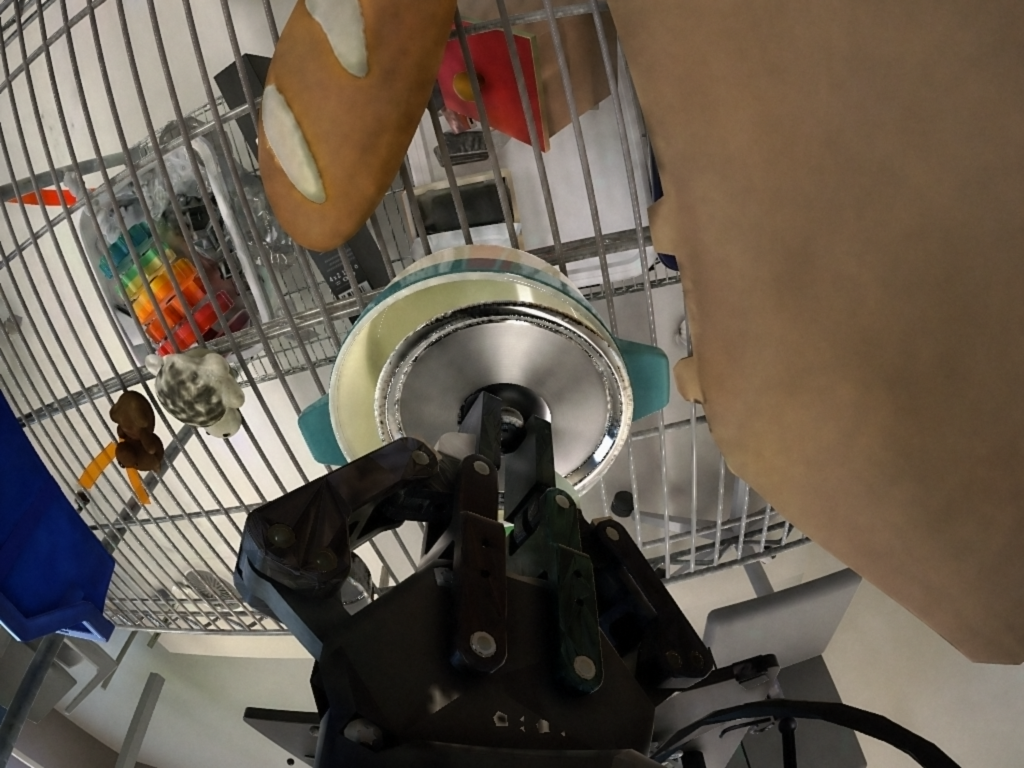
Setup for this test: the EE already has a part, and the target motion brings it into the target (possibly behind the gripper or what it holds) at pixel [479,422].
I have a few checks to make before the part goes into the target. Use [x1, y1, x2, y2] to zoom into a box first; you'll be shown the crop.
[220, 20, 840, 640]
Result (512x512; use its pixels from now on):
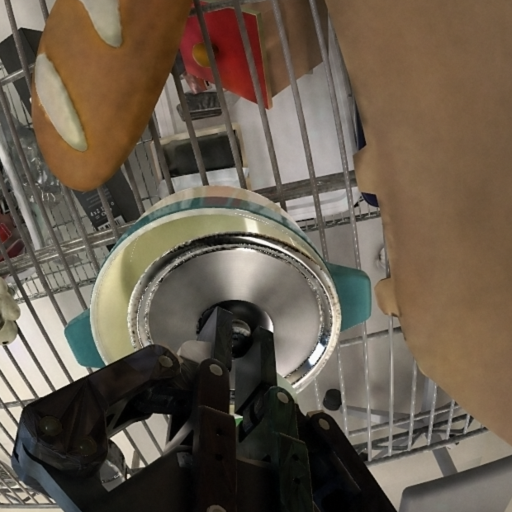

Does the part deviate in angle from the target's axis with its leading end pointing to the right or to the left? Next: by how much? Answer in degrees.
right, 1°

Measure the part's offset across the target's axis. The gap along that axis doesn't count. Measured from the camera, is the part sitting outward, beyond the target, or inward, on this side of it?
Inward

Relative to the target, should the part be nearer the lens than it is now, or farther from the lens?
Farther

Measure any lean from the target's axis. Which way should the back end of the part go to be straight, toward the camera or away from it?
Toward the camera, by 3°.

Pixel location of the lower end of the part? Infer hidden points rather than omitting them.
(234, 326)

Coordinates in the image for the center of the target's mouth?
(214, 332)

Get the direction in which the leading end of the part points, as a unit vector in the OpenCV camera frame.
[-0.02, -0.55, 0.84]

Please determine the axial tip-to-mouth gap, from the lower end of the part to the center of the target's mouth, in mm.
7.1 mm

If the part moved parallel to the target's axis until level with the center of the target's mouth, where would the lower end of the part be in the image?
(234, 318)
